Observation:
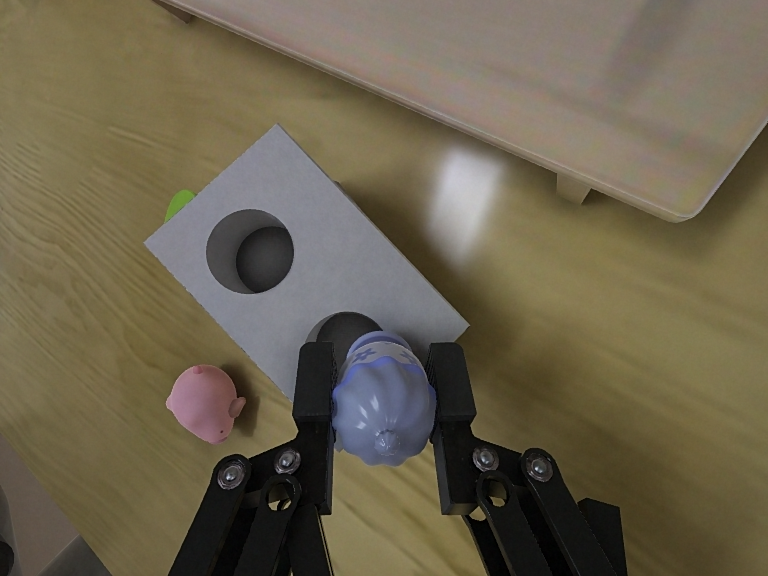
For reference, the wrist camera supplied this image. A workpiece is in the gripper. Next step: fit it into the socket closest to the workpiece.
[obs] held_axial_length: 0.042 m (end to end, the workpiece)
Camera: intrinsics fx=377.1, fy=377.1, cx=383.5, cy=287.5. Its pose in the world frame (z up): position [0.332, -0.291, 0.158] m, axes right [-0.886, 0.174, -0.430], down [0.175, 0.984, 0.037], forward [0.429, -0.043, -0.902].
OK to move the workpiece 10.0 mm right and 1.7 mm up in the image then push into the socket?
No. That move goes the wrong way. Tilt the workpiece's tail end 13 degrees up in the image, pivoting on its leading end. Move the workpiece 10.0 mm left and 1.7 mm up in the image. Then slide it straight in.
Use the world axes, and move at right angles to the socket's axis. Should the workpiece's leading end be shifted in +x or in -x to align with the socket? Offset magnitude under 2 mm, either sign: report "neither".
+x
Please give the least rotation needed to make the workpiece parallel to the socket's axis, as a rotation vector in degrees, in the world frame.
[12, -1, 6]
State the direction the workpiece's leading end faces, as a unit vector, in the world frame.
[0.43, -0.23, -0.87]
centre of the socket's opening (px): (347, 355)
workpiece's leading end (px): (380, 363)
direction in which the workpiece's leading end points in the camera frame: [-0.04, -0.18, 0.98]
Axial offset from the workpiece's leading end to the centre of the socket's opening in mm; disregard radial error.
Unclear from nearly end-on: roughly 0 to 10 mm. A side view would settle it.
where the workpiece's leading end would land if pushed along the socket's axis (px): (379, 360)
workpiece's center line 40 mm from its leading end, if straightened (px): (384, 395)
